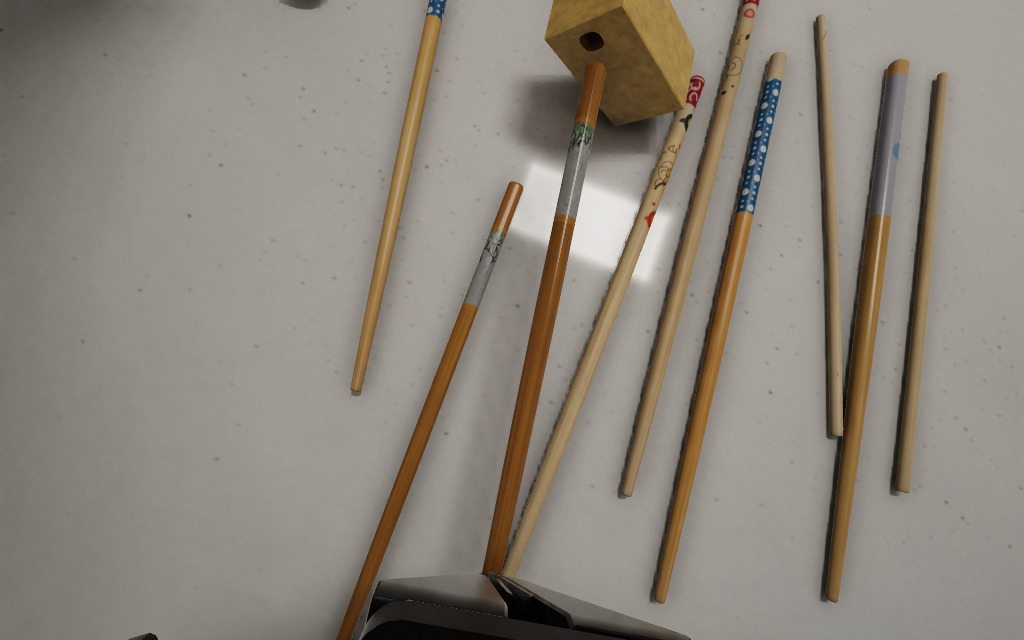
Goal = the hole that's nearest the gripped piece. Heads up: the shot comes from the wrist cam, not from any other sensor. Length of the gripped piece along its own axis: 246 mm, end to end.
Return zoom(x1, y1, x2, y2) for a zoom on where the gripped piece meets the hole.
zoom(520, 0, 670, 150)
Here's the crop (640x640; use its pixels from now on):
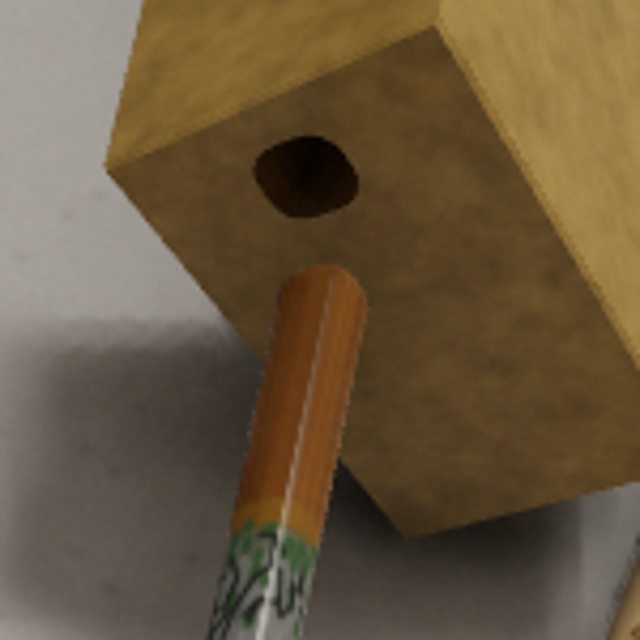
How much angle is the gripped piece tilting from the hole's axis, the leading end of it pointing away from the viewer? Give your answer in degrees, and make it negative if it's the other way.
-1
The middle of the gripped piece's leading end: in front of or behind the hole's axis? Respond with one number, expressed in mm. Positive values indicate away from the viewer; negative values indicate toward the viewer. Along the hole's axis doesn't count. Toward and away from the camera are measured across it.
-0.4
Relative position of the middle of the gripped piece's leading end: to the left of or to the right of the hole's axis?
Right
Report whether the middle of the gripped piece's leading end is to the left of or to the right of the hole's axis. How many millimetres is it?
3.5 mm right
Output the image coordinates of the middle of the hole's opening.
(306, 178)
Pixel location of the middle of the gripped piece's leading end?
(325, 291)
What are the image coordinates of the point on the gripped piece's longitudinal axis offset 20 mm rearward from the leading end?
(279, 514)
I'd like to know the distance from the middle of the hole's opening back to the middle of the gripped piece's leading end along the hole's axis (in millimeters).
10.2
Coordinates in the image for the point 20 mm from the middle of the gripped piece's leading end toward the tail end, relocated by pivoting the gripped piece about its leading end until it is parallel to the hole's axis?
(277, 511)
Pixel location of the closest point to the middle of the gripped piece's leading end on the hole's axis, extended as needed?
(282, 287)
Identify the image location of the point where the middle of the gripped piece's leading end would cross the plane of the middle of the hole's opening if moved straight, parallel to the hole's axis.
(348, 182)
